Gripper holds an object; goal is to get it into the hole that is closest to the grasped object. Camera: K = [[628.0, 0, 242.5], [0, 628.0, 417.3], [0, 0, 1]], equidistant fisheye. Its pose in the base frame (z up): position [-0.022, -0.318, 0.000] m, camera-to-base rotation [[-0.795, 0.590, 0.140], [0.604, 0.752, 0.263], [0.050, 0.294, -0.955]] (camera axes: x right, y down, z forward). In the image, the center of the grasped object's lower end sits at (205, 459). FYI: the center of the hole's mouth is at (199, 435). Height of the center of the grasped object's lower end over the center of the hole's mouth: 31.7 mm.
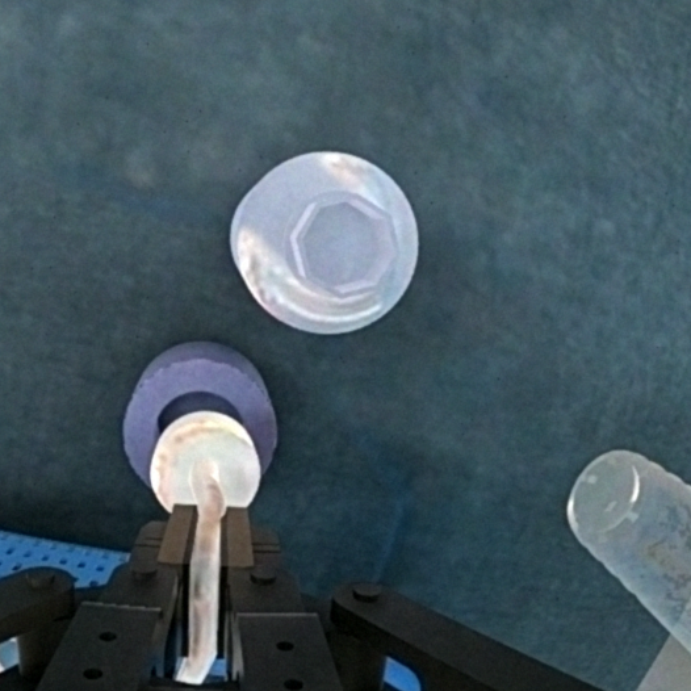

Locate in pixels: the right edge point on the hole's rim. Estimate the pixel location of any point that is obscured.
(245, 437)

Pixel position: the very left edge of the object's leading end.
(155, 458)

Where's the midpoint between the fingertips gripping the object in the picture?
(208, 552)

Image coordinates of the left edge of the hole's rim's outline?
(153, 433)

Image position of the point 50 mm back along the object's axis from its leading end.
(205, 517)

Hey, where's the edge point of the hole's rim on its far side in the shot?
(198, 477)

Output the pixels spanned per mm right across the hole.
2.8

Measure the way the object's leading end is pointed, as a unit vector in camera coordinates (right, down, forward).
[-0.06, -0.20, 0.98]

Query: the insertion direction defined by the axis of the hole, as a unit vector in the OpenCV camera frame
[-0.05, -0.29, 0.95]

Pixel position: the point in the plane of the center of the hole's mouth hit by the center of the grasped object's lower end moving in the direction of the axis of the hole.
(205, 427)

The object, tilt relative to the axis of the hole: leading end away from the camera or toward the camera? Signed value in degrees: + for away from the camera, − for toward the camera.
+5

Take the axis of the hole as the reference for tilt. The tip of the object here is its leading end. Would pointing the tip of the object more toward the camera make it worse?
No

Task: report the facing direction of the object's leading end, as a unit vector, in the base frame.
[0.06, 0.07, -1.00]

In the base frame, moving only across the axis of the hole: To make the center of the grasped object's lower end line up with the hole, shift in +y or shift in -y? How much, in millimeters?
+y, 1 mm

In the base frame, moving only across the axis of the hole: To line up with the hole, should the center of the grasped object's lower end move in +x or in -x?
+x

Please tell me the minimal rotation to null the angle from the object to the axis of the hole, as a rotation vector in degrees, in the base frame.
[-4, 4, 0]

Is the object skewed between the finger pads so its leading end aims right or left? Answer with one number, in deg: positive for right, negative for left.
-2

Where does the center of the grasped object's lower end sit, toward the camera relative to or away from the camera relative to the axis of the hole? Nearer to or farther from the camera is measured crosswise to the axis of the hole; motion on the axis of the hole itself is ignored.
toward

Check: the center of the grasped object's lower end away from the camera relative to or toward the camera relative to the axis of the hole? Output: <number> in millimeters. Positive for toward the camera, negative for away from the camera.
+3

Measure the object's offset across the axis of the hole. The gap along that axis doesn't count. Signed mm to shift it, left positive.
2 mm

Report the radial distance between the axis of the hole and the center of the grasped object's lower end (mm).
4 mm
